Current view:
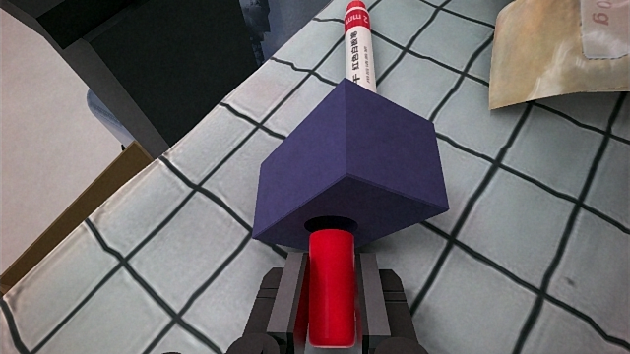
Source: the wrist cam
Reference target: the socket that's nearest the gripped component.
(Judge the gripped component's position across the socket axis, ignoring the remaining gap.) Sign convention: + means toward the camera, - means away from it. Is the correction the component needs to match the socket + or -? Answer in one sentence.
The correction is +.

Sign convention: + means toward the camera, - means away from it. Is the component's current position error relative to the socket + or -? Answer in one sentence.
The error is -.

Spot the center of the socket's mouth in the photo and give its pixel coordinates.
(331, 226)

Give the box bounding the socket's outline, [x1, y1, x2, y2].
[304, 215, 358, 235]

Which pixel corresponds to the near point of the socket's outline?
(331, 215)

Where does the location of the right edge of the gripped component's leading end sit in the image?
(353, 236)

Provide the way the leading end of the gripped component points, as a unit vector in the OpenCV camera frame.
[0.02, -0.87, 0.49]

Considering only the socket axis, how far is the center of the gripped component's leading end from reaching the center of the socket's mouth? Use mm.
1 mm

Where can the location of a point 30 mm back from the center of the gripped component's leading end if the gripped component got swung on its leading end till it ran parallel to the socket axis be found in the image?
(331, 324)

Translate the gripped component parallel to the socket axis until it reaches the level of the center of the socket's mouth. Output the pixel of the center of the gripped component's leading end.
(331, 233)

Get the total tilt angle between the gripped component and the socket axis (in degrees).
0.2 degrees
